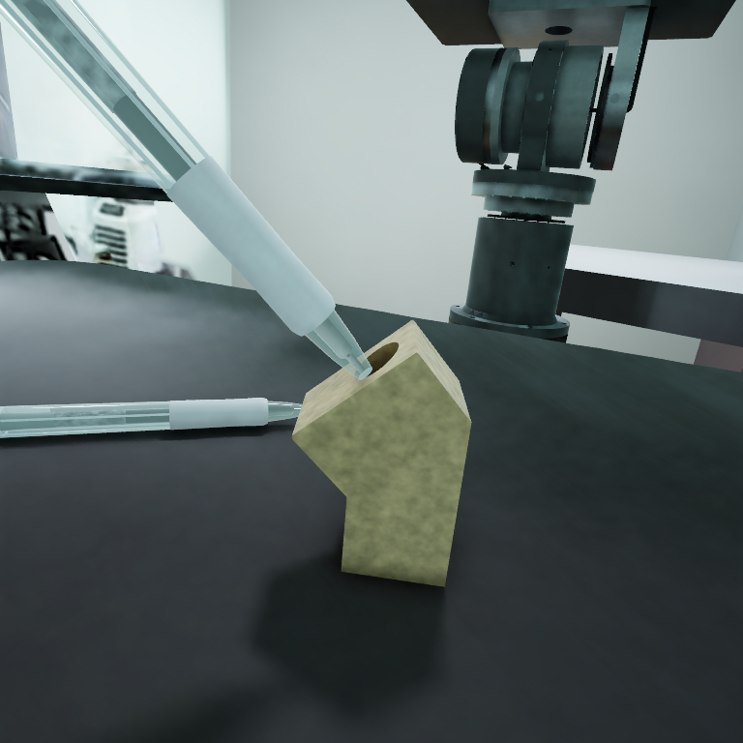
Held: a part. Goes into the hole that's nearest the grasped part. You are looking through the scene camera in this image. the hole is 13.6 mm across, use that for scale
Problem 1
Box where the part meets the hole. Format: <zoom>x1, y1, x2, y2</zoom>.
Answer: <zoom>210, 210, 480, 480</zoom>
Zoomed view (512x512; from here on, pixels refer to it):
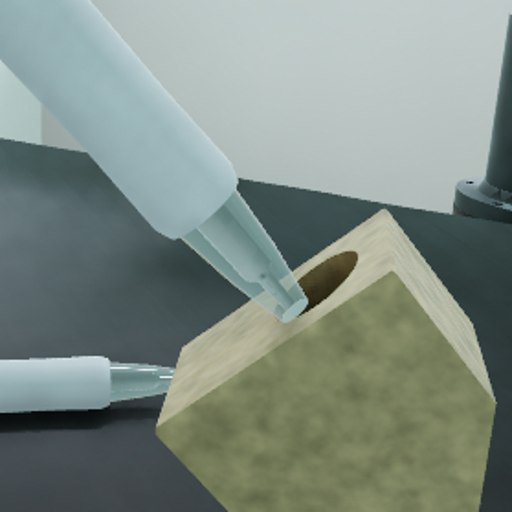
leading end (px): (294, 310)
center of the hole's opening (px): (315, 285)
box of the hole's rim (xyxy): [273, 250, 358, 321]
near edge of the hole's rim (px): (326, 298)
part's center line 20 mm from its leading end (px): (187, 189)
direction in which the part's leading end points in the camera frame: [0.62, 0.70, 0.35]
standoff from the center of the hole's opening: 1 mm
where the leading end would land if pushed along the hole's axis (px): (299, 316)

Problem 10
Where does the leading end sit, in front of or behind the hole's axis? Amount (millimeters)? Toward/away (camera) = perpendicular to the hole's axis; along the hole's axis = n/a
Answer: 6 mm in front

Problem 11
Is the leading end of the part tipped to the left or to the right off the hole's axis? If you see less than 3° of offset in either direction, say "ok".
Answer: ok

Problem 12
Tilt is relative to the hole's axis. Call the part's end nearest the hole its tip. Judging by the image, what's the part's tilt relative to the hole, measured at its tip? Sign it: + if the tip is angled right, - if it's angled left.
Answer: 2°
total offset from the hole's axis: 7 mm
